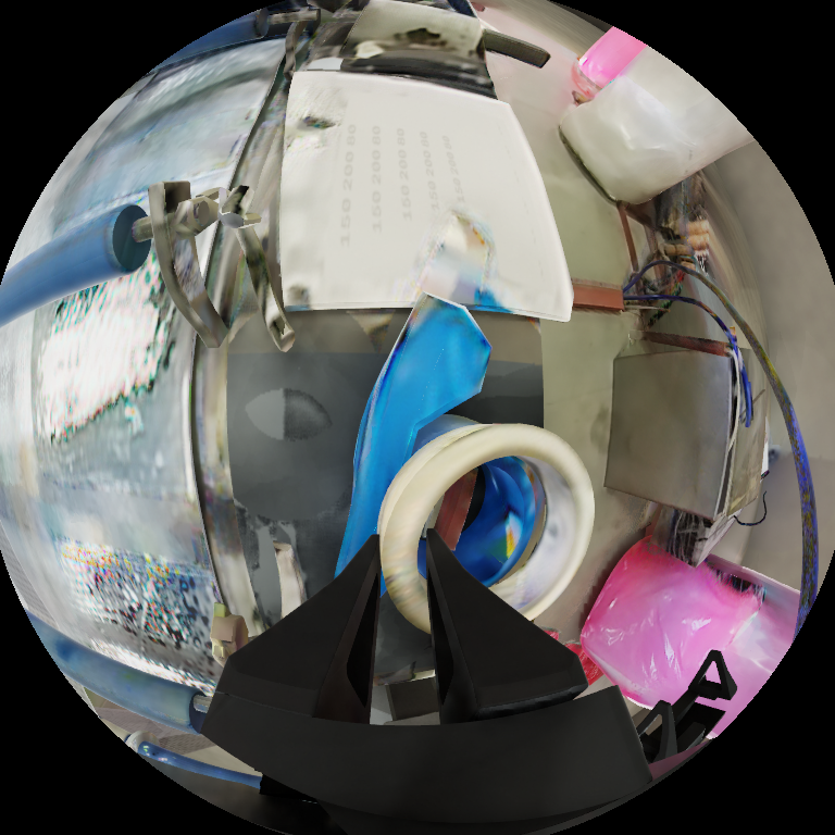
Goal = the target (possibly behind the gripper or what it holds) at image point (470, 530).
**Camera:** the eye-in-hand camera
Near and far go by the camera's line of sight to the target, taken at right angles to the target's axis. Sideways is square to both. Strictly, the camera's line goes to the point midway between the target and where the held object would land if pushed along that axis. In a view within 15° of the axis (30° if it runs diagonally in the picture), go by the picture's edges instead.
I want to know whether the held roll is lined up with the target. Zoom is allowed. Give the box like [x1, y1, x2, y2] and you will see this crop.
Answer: [290, 310, 620, 640]
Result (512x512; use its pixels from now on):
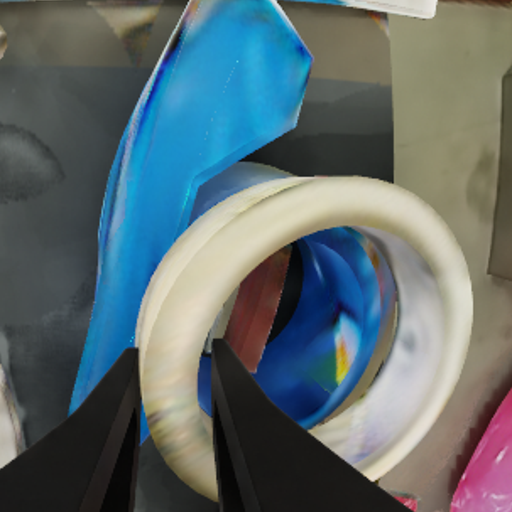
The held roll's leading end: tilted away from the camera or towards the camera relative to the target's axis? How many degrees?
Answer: Away, 1°
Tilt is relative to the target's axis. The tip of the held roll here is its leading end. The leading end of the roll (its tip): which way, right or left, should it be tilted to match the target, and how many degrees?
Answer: Right, 4°
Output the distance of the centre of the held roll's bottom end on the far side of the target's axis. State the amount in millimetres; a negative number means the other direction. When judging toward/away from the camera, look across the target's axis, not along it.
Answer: -7.0
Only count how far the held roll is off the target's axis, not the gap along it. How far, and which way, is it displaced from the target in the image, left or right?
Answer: 6.2 mm right
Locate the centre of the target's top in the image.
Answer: (279, 342)
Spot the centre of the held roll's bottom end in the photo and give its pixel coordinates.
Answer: (300, 335)
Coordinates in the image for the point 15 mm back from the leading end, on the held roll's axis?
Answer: (325, 352)
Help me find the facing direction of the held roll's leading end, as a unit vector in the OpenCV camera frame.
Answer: [-0.26, 0.01, 0.96]
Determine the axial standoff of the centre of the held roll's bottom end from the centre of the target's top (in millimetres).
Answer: 16.4 mm
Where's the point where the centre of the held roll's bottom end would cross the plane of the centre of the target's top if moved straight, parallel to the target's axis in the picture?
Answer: (280, 316)
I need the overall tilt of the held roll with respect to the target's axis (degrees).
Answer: 4°
